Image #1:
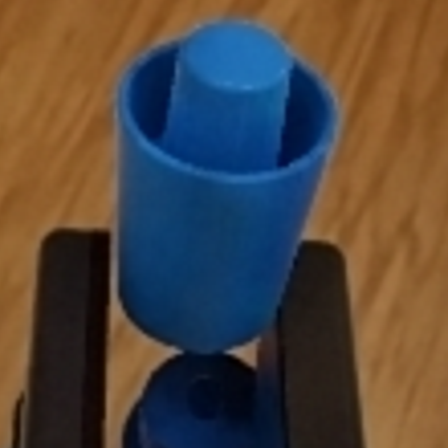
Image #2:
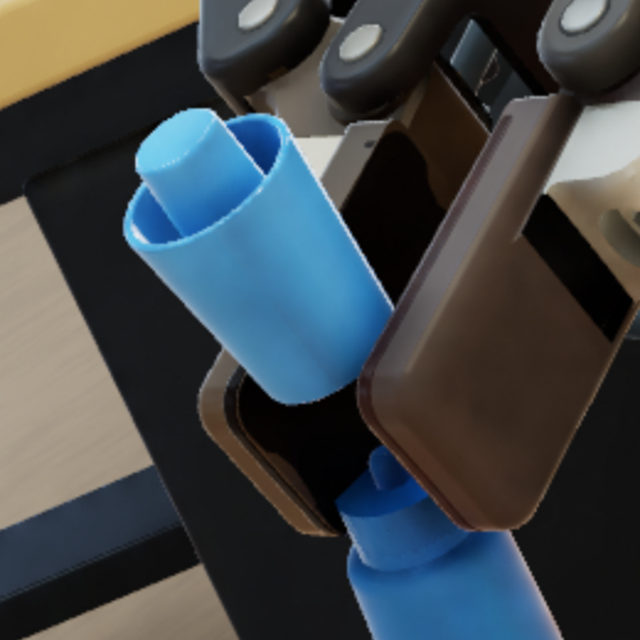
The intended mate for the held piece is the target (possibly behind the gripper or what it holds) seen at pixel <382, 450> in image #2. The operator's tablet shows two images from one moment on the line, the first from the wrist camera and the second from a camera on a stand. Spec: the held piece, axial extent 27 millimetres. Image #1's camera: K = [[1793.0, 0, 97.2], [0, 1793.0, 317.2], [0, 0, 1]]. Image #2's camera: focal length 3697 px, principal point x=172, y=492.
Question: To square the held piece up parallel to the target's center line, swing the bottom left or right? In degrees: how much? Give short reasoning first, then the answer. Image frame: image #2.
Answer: Bottom at x=331, y=350
20 mm back along its center line: x=217, y=197
If it were straight, that would be at x=250, y=170
The difference has a component of 41.0 px left
At about 11.01 px/mm, that's 41.0 / 11.01 = 3.7 mm
Its tail end leans asin(3.7 / 20) = 11° that way, so its bottom points right
Final answer: left, 11°
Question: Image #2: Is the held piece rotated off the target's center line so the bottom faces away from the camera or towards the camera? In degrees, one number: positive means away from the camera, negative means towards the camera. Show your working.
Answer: If it were straight, the held piece would be seen about 64° from end-on
It's seen about 60° from end-on
Its tail end leans 64 - 60 = 4° towards the camera, so its bottom points away from the camera
Final answer: 4
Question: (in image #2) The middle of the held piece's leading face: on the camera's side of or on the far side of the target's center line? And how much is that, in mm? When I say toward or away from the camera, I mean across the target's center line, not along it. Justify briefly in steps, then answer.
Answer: Image #2: bottom at x=331, y=350, target at x=382, y=450
Image #1: bottom at x=197, y=294, target at x=207, y=386
Let g be the gap along the axis, d the offset away from image #2's camera, and s the offset to the right in image #2
s ≈ -0.5 mm
In image #2 it looks 10.4 mm out along the axis: 0.89 g + 0.46 d = 10.4
In image #1 it looks 8.1 mm out along the axis: 0.49 g - 0.53 d - 0.69 s = 8.1
Solving: g = 13.0 mm, d = -2.6 mm
Final answer: camera's side, 2.6 mm
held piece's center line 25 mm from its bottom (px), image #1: x=232, y=76
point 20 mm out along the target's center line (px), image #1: x=218, y=270
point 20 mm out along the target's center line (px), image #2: x=304, y=276
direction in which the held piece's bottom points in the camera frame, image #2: [0.54, 0.68, 0.50]
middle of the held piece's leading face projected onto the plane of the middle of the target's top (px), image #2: x=382, y=463
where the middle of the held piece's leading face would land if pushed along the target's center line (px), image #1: x=191, y=367
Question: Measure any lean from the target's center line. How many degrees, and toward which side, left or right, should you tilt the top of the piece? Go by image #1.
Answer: 3 degrees, left
